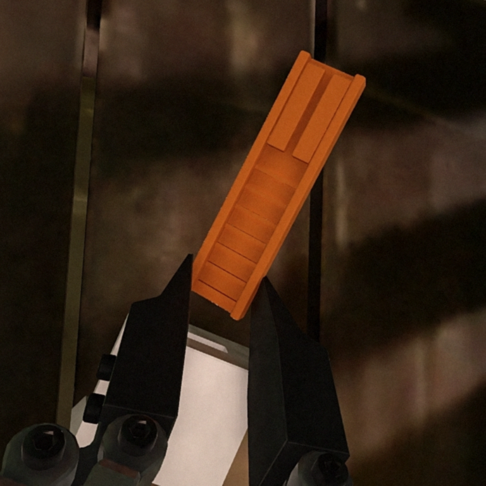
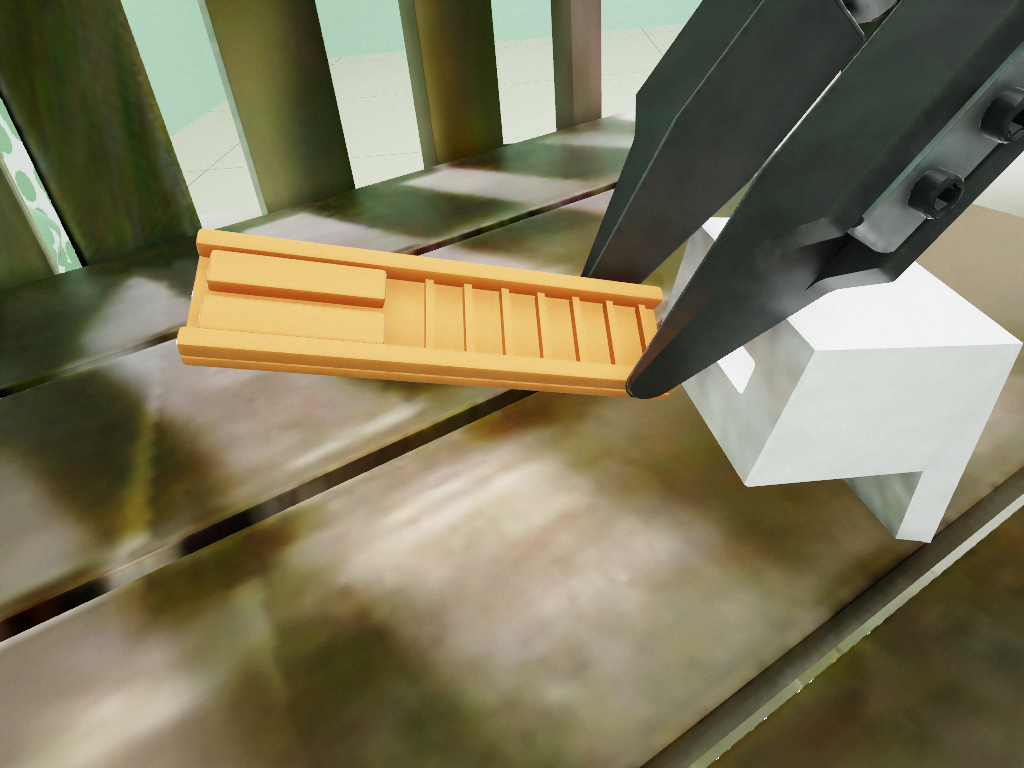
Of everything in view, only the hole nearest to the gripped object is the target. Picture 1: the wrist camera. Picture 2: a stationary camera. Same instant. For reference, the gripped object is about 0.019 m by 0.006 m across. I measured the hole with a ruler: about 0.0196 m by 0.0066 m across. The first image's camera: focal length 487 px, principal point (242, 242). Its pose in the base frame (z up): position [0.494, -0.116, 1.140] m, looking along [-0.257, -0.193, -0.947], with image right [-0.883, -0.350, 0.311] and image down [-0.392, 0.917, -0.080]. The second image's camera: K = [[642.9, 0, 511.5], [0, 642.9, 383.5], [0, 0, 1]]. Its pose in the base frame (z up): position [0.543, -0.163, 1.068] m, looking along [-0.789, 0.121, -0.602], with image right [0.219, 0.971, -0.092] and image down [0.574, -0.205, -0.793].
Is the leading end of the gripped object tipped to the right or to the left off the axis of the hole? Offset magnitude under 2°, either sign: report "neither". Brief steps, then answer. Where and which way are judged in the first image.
Leading end at (211, 303)
50 mm back along its center line: (295, 141)
If it were straight, that would be at (283, 140)
The difference has a component of 10.7 px to the right
At about 3.64 px/mm, that's 10.7 / 3.64 = 2.9 mm
Its rear end leans asin(2.9 / 50) = 3° that way, so its leading end points to the left
=> left
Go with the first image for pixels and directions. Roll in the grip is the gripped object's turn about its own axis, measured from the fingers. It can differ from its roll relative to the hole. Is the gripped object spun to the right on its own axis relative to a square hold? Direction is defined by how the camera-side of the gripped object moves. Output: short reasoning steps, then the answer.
Across its leading end, its midline runs from (183, 286) to (240, 320)
Square in the fingers, that would run from (181, 289) to (241, 316)
So it's rolled about 25° to the left
=> no
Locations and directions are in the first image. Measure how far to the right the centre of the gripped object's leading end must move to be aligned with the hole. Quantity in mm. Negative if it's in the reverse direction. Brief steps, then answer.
Leading end at (211, 303), hole at (195, 337)
Gap along the axis ≈ 10.7 mm
Pushed straight in, it lands at (196, 338)
Its miss has a component of 1.3 px to the right
Scale that way ≈ 3.56 px/mm
Offset = 1.3 / 3.56 = 0.4 mm
=> -0.4
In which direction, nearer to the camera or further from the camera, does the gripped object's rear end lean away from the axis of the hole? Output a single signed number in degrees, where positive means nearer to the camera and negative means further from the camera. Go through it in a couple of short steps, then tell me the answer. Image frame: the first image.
Leading end at (211, 303)
50 mm back along its center line: (295, 141)
If it were straight, that would be at (283, 140)
The difference has a component of 4.5 px nearer to the camera
At about 0.84 px/mm, that's 4.5 / 0.84 = 5.4 mm
Its rear end leans asin(5.4 / 50) = 6° that way, so its leading end points further from the camera
=> 6
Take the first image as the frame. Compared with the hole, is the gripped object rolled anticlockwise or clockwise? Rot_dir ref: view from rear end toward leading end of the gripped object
clockwise
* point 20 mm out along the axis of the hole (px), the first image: (224, 272)
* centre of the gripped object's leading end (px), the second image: (663, 342)
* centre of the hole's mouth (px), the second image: (721, 343)
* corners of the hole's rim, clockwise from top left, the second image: (702, 295), (756, 363), (741, 395), (691, 325)
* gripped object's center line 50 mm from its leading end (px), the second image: (356, 311)
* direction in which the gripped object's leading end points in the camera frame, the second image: [0.96, 0.07, 0.28]
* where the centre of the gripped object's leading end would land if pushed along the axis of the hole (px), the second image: (720, 341)
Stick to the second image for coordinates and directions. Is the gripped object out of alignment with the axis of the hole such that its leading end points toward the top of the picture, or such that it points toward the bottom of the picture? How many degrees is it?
down, 7°
